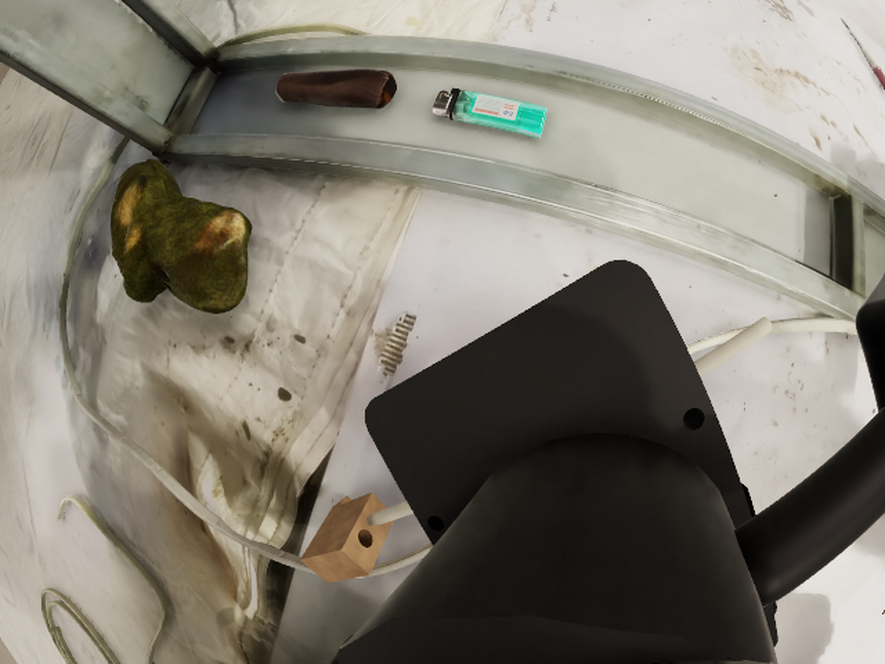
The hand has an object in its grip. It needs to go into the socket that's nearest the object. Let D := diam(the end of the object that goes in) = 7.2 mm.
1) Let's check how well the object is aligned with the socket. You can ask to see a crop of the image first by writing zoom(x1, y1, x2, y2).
zoom(290, 470, 430, 610)
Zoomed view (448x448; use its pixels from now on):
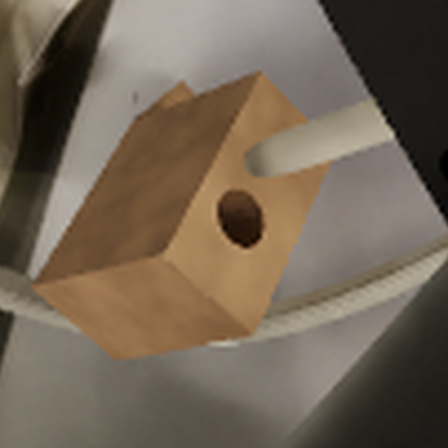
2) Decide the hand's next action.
Tilt the object's rear end 5° towards the camera, pivoting on its leading end. Move the object 8.3 mm down in the image and 5.4 mm towards the camera. Then guide it straight in.
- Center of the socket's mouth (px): (241, 218)
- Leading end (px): (249, 164)
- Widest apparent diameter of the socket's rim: 62 px
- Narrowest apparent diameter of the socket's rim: 44 px
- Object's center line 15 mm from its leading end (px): (315, 142)
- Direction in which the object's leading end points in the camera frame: [-0.82, 0.49, 0.31]
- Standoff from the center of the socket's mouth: 0.9 mm
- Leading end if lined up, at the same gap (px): (244, 217)
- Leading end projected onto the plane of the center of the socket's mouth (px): (245, 166)
